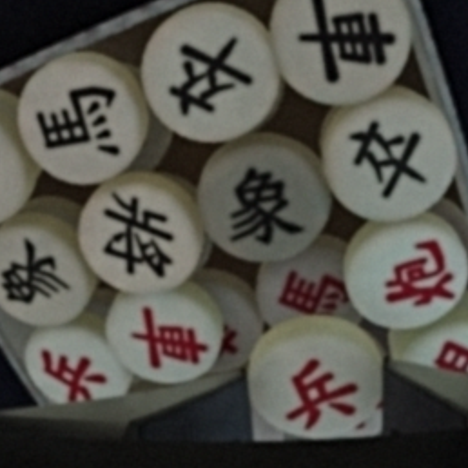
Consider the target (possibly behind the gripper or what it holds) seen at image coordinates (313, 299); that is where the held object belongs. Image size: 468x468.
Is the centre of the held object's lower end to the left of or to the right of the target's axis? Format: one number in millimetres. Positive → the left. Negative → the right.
0
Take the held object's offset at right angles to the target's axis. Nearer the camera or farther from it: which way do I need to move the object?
Nearer the camera.
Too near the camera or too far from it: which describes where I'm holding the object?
Too far from it.
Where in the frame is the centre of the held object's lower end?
(315, 364)
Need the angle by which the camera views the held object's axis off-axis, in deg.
38°
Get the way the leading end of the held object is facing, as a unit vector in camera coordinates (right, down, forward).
[0.05, -0.34, 0.94]
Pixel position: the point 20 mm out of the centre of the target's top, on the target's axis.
(314, 351)
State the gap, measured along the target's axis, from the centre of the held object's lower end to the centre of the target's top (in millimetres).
21 mm
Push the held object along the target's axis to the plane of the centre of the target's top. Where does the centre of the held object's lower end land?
(314, 309)
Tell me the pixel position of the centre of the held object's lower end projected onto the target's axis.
(314, 353)
